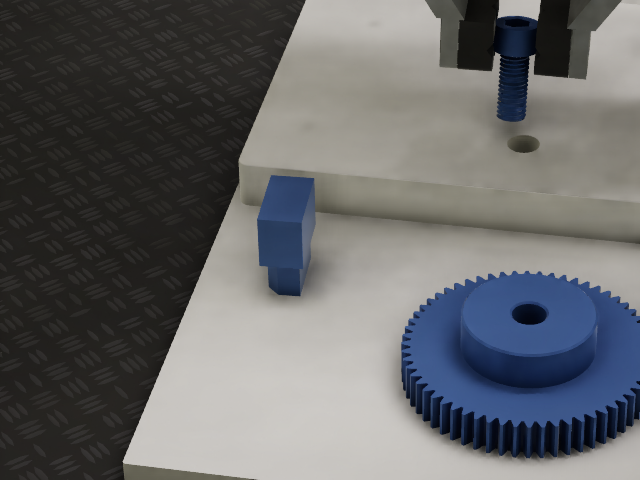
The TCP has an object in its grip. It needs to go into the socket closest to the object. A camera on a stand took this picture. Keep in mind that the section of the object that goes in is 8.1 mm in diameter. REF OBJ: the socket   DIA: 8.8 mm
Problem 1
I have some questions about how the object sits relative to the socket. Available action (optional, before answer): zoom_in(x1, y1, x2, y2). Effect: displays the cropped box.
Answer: zoom_in(450, 30, 620, 200)
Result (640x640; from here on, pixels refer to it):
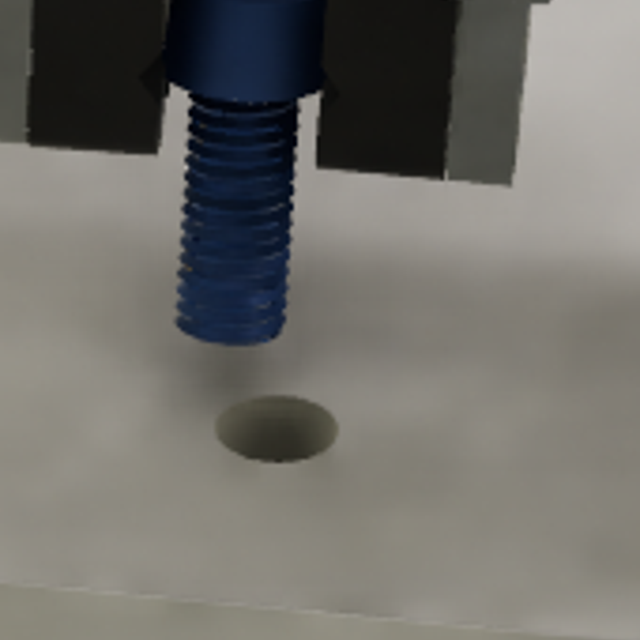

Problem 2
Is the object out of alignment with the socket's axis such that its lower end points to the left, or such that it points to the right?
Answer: Left

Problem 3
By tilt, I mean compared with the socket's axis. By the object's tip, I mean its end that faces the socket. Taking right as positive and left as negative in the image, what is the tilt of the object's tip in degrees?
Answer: -2°

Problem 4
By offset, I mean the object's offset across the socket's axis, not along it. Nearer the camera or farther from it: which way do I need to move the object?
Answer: Nearer the camera.

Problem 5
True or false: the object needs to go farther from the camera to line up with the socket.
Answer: False

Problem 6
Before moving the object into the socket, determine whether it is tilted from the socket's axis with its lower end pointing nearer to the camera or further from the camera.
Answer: Nearer

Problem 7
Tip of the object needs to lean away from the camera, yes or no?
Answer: Yes

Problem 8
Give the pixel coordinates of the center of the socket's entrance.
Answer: [276, 427]

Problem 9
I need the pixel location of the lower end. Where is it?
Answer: [229, 327]

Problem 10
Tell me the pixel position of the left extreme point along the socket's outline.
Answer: [215, 425]

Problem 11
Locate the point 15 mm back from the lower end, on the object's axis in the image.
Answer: [242, 137]

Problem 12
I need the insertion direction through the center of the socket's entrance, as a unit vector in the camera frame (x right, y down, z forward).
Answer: [0.02, 0.81, 0.58]

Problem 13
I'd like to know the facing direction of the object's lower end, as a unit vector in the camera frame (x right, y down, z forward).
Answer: [-0.03, 0.91, 0.42]

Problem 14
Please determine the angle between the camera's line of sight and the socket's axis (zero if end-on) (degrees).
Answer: 57

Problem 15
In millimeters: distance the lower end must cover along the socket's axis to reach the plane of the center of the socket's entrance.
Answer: 3.9 mm

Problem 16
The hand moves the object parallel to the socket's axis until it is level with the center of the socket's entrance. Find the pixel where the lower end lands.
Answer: [228, 372]
